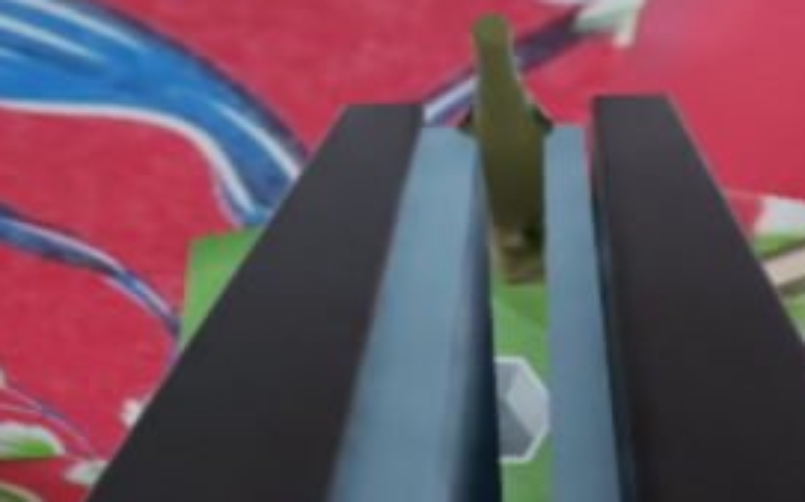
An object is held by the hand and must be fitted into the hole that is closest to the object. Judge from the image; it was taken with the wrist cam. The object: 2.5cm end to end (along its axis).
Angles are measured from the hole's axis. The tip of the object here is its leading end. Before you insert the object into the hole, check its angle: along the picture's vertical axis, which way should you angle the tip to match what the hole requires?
Up
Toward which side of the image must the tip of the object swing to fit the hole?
Left
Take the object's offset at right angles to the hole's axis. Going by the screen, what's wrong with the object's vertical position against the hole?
It's high
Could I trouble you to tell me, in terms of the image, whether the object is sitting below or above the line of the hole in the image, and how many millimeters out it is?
Above, 2.9 mm
